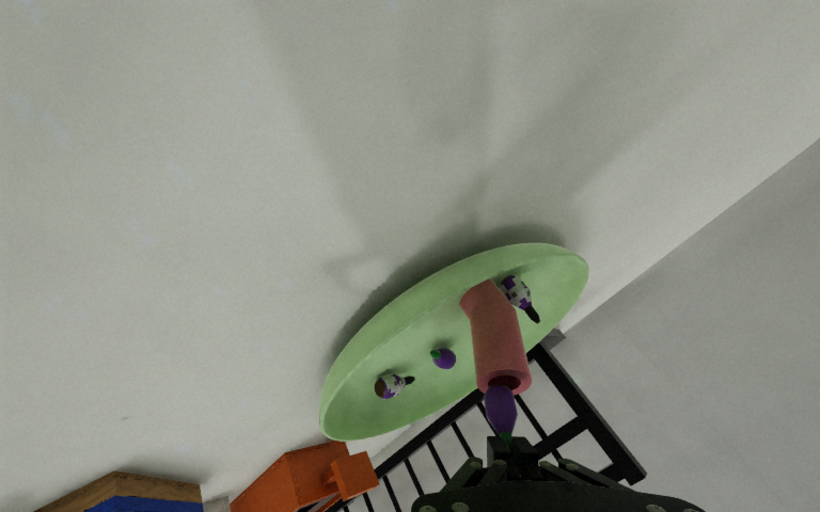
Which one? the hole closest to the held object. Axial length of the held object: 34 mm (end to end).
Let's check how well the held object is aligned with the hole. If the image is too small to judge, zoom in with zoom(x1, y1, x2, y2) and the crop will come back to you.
zoom(440, 340, 560, 460)
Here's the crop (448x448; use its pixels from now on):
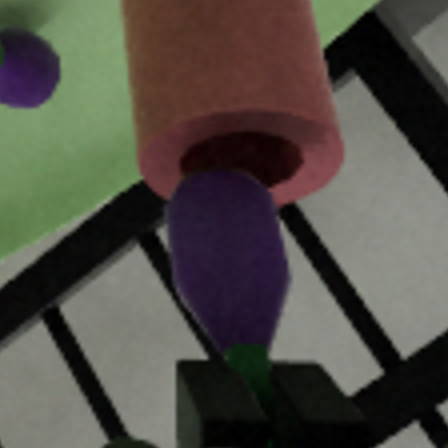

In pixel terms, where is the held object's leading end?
(215, 184)

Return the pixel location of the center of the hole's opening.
(240, 163)

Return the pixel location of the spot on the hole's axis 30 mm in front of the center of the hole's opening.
(277, 385)

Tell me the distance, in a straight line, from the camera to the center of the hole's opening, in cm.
21.2 cm

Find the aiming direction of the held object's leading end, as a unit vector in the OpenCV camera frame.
[0.01, -0.65, 0.76]

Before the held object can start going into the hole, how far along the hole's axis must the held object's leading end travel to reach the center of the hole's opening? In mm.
3 mm

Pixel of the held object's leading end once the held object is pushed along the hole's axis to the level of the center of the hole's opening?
(211, 163)

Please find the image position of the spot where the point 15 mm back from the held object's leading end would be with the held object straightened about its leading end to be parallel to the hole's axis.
(231, 291)

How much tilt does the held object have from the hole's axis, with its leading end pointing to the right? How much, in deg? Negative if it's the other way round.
-2

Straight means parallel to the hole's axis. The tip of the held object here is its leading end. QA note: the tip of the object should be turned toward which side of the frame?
Right

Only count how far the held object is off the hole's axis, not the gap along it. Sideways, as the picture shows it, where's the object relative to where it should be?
Too far left

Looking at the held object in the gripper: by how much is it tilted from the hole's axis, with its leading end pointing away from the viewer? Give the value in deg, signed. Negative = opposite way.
+1
